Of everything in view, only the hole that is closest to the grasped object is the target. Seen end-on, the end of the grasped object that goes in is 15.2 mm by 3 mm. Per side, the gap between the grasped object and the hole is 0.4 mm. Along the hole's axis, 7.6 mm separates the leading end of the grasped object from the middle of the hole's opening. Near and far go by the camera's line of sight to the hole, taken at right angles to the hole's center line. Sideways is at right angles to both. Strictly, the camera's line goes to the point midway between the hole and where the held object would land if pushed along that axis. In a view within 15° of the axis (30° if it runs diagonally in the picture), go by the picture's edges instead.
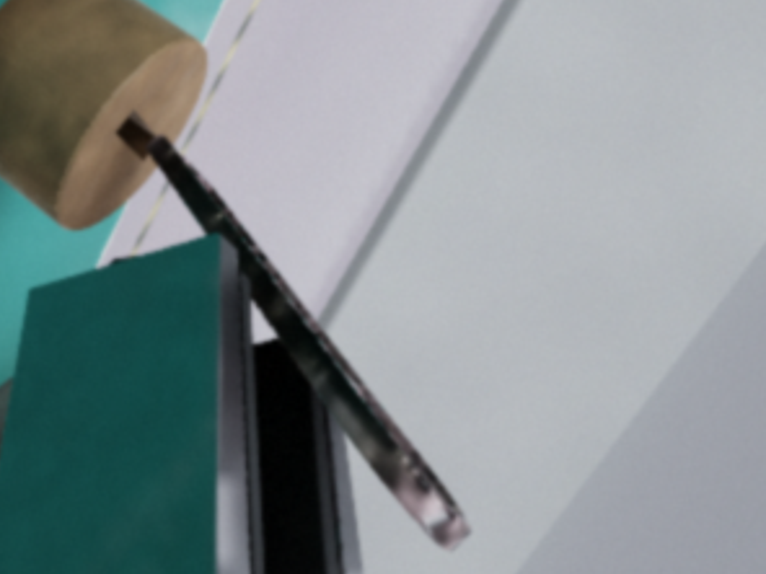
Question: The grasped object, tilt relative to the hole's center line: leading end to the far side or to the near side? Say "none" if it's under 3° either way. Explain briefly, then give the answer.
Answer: If it were straight, the grasped object would be seen about 74° from end-on
It's seen about 46° from end-on
Its rear end leans 74 - 46 = 28° to the near side, so its leading end points to the far side
Answer: far side
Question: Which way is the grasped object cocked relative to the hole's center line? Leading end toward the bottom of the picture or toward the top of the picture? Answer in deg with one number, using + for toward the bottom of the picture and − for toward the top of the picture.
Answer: -12
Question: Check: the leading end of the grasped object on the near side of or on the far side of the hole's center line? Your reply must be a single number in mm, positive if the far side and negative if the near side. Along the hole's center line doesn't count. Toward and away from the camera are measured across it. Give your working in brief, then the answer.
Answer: Leading end at [180, 168], hole at [138, 136]
Gap along the axis ≈ 7.6 mm
Pushed straight in, it lands at [137, 136]
Its miss has a component of 1.2 px to the near side
Scale that way ≈ 2.46 px/mm
Offset = 1.2 / 2.46 = 0.5 mm
Answer: -0.5
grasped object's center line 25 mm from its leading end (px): [275, 297]
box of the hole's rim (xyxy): [115, 109, 159, 161]
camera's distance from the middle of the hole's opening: 13.2 cm
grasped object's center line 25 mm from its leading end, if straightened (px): [336, 282]
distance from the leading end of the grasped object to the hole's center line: 0.5 mm
